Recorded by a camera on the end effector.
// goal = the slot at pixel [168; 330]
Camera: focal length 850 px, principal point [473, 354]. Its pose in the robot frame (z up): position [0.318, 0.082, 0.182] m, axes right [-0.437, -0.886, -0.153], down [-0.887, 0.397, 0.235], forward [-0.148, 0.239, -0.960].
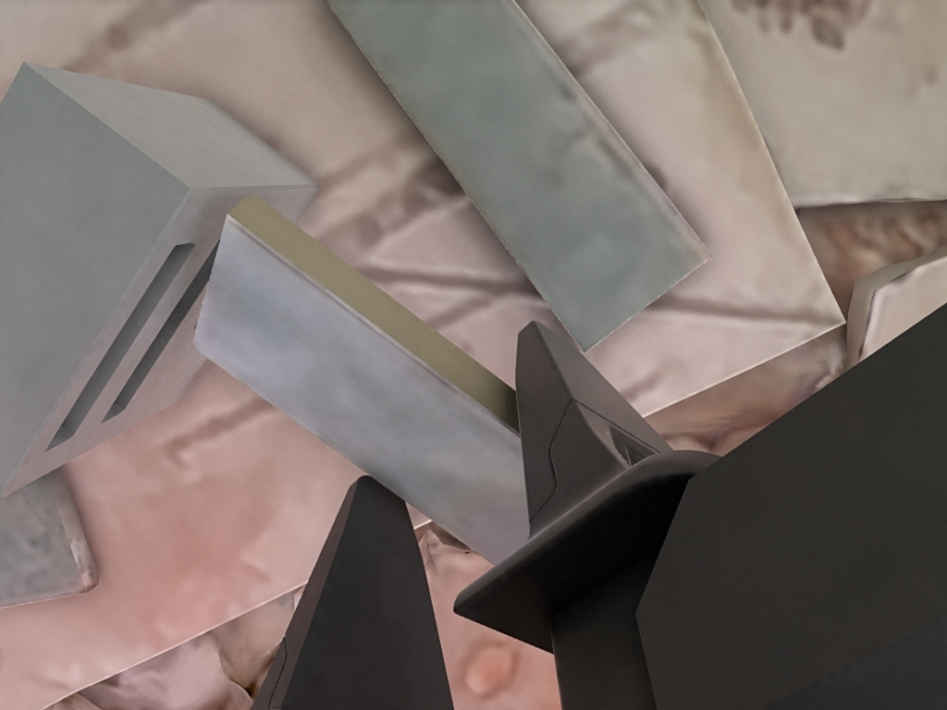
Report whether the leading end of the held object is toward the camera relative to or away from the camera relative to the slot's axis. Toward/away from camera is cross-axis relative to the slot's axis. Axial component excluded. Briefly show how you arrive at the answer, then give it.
Leading end at [216, 274], slot at [168, 330]
Gap along the axis ≈ 4.7 mm
Pushed straight in, it lands at [195, 259]
Its miss has a component of 24.2 px toward the camera
Scale that way ≈ 1.52 px/mm
Offset = 24.2 / 1.52 = 15.9 mm
Final answer: Toward

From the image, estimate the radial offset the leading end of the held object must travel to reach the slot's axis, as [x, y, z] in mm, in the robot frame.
[-8.8, 17.1, -8.6]

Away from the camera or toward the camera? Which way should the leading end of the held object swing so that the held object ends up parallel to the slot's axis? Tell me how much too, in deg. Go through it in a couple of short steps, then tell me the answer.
If it were straight, the held object would be seen about 75° from end-on
It's seen about 75° from end-on
Its rear end leans 75 - 75 = 0°
Final answer: 0°

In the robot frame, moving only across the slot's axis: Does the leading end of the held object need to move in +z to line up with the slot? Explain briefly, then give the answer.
Move down in the image ≈ 13.8 mm, along [-0.42, 0.81, 0.42]
Move away from the camera ≈ 15.9 mm, along [-0.19, 0.37, -0.91]
z: 13.8 × 0.42 + 15.9 × -0.91 = -8.7 mm
Final answer: No

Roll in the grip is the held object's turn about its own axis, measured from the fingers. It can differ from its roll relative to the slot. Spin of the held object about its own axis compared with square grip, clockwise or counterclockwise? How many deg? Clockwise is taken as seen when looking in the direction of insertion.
Counterclockwise, 25°

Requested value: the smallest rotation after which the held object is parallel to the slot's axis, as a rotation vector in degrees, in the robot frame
[0, 1, 0]

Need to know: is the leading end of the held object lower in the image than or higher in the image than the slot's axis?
Higher

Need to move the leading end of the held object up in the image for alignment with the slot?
No

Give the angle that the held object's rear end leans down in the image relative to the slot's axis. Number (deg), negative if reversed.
-1

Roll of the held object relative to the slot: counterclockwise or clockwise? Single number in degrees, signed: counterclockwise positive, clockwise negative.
39

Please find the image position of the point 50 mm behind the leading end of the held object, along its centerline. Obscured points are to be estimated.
[436, 436]

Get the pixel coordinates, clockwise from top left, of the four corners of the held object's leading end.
[221, 212], [249, 187], [213, 322], [189, 345]

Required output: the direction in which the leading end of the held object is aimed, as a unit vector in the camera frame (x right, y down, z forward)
[-0.80, -0.59, -0.04]

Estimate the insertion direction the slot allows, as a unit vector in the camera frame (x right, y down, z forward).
[-0.80, -0.60, -0.02]

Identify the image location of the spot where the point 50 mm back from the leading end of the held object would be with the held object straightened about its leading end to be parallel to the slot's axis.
[434, 439]

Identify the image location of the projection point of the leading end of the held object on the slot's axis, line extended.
[187, 344]
